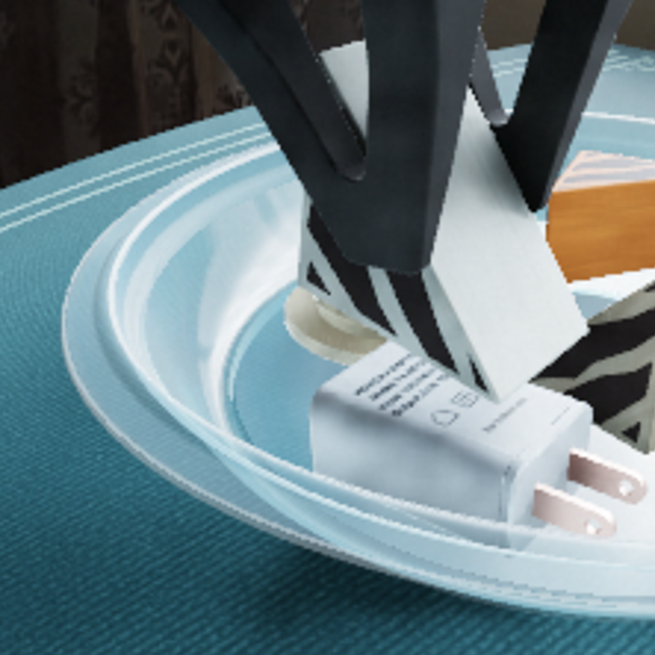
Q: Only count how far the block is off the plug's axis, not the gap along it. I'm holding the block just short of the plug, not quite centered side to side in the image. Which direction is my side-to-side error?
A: Leftward.

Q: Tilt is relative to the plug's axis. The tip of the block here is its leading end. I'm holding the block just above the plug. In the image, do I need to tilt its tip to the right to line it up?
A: Yes

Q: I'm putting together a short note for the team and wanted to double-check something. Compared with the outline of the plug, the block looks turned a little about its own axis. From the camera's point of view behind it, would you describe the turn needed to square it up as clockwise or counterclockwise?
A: Counterclockwise

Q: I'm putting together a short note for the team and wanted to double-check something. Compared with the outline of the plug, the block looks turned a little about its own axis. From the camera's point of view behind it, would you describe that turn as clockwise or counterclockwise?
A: Clockwise

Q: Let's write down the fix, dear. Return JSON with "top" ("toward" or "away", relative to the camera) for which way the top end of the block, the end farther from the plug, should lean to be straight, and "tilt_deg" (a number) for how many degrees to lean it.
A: {"top": "away", "tilt_deg": 10}

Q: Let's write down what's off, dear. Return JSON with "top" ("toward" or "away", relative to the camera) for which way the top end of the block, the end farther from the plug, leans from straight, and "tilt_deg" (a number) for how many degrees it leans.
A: {"top": "toward", "tilt_deg": 10}
